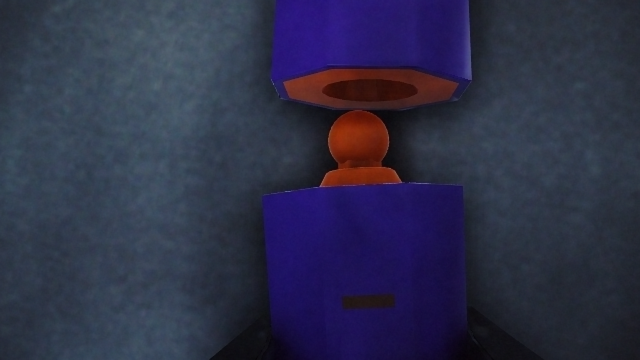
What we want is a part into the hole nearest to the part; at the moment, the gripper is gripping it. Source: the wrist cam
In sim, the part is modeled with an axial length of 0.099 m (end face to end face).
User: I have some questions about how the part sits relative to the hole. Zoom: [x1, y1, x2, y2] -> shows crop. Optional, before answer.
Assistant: [280, 0, 540, 260]
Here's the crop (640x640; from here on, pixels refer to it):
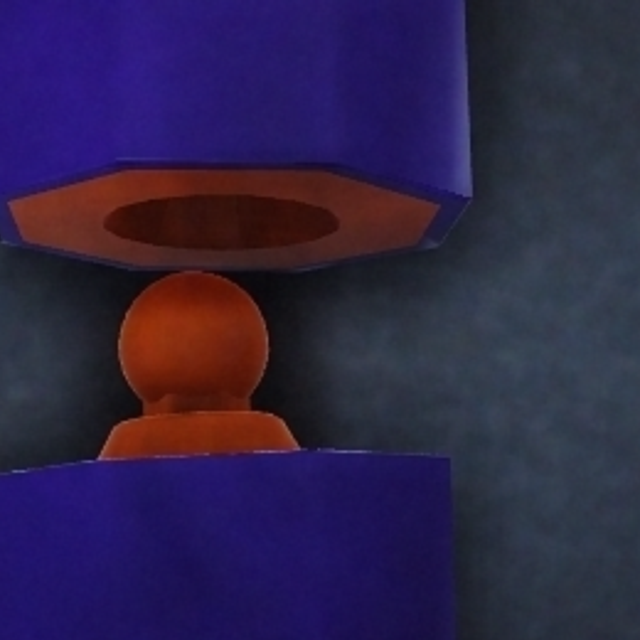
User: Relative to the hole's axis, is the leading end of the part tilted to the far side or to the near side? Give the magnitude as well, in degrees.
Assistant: 0 deg
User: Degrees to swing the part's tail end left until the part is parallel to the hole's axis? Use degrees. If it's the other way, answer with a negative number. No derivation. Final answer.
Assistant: 4
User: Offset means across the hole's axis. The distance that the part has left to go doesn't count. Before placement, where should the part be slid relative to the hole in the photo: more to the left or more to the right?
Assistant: It should be slid more to the right.
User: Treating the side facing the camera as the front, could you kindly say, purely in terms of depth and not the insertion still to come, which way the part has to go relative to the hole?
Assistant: Toward the front
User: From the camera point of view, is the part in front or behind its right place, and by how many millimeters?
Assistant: Behind, 2 mm
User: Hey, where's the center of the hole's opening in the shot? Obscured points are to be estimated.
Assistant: (221, 222)
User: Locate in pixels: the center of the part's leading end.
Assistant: (189, 273)
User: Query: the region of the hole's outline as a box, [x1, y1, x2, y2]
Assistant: [107, 196, 334, 246]
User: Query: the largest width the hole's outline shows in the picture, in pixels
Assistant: 227 px
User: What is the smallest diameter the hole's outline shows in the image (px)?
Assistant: 50 px
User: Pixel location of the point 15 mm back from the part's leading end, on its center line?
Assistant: (200, 475)
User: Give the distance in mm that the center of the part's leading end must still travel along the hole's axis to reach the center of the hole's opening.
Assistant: 3 mm
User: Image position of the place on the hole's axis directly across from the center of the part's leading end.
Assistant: (220, 269)
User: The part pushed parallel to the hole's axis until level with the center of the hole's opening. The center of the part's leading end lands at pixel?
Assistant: (190, 227)
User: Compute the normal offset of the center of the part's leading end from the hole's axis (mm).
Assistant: 3 mm
